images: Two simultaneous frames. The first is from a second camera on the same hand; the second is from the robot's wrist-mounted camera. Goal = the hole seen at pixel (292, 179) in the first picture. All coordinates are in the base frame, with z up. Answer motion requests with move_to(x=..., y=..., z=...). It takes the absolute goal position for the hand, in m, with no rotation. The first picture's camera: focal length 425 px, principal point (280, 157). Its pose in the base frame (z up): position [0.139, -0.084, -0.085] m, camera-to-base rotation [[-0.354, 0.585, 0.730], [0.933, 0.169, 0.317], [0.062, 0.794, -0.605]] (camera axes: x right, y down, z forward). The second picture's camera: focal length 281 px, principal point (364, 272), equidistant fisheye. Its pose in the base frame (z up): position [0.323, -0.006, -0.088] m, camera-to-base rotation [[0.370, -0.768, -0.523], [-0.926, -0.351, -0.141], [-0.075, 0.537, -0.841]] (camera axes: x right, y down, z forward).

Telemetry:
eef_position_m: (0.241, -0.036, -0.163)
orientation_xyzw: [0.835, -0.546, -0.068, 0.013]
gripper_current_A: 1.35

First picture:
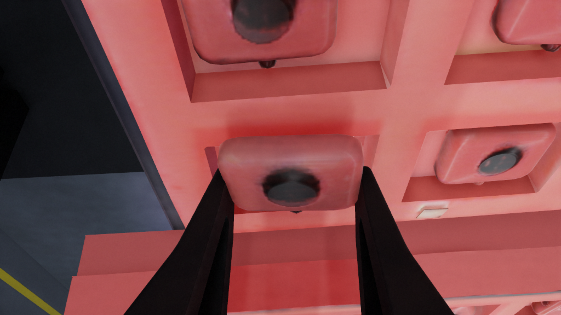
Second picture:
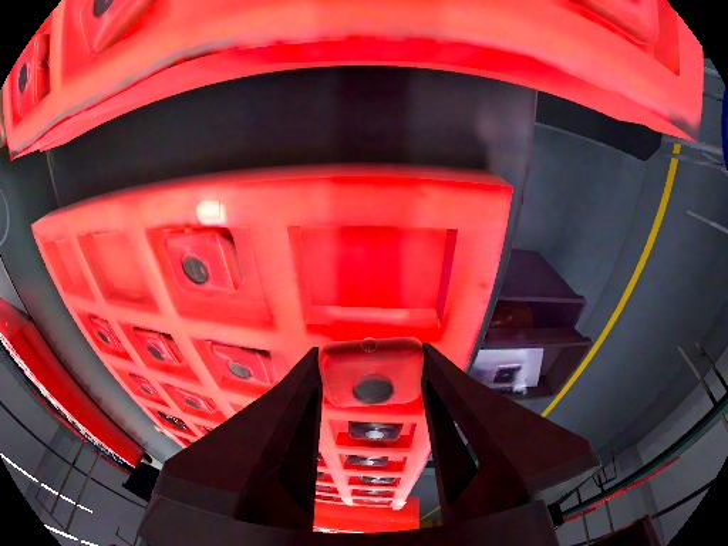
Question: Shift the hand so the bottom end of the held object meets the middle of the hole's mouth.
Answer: move_to(x=0.270, y=-0.023, z=-0.180)
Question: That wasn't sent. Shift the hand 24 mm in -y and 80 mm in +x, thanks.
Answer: move_to(x=0.321, y=-0.060, z=-0.163)
